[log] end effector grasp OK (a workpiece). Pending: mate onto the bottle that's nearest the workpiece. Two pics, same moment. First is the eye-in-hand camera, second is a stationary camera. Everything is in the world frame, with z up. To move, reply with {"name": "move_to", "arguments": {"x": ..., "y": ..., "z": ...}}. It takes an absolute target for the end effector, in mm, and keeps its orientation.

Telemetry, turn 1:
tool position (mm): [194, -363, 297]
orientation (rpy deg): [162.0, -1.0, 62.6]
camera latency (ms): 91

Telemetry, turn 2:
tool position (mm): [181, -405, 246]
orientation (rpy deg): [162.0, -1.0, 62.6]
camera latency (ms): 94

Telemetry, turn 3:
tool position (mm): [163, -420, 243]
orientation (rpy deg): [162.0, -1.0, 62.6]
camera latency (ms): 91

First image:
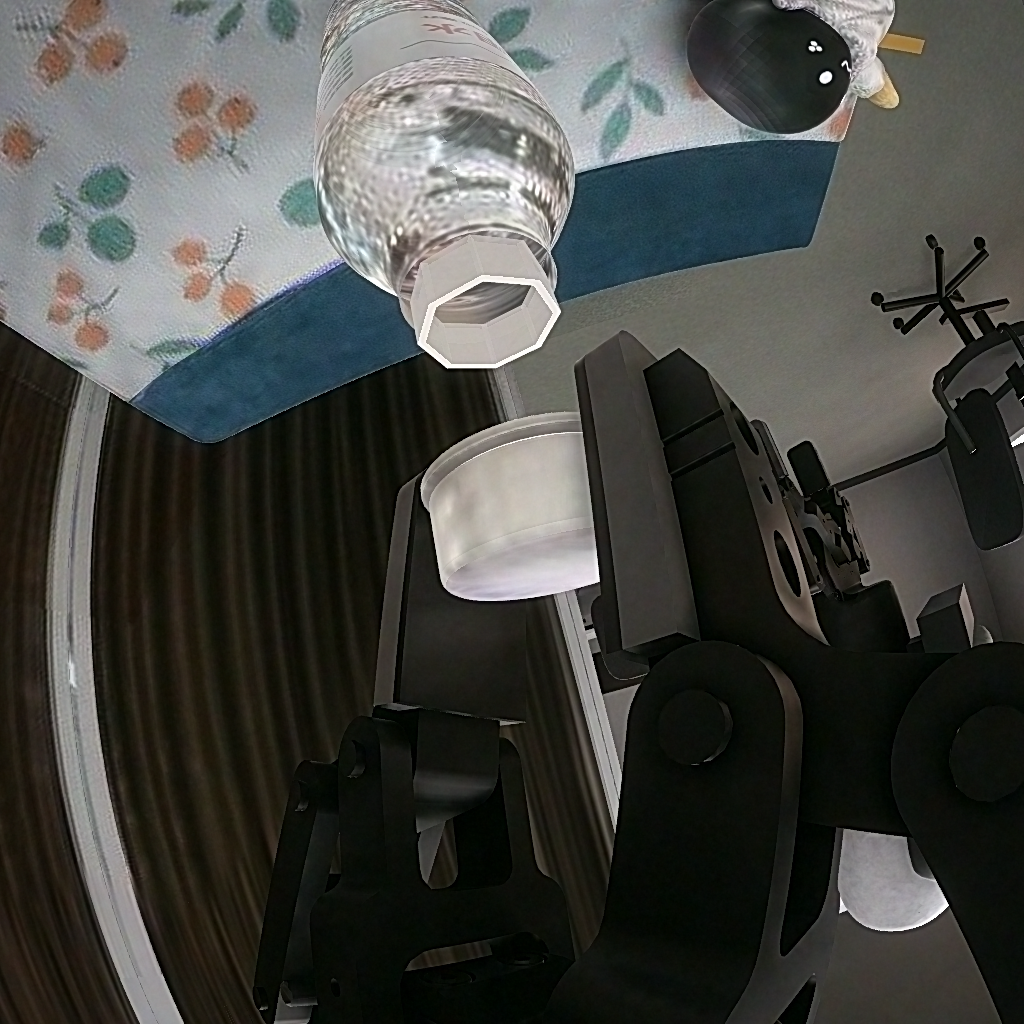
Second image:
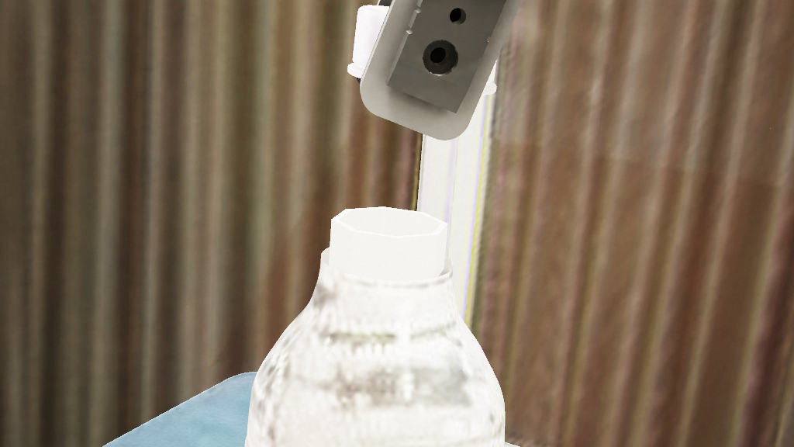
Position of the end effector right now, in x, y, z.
[163, -420, 243]
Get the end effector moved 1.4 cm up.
{"name": "move_to", "arguments": {"x": 163, "y": -420, "z": 257}}
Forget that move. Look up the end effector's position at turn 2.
[181, -405, 246]
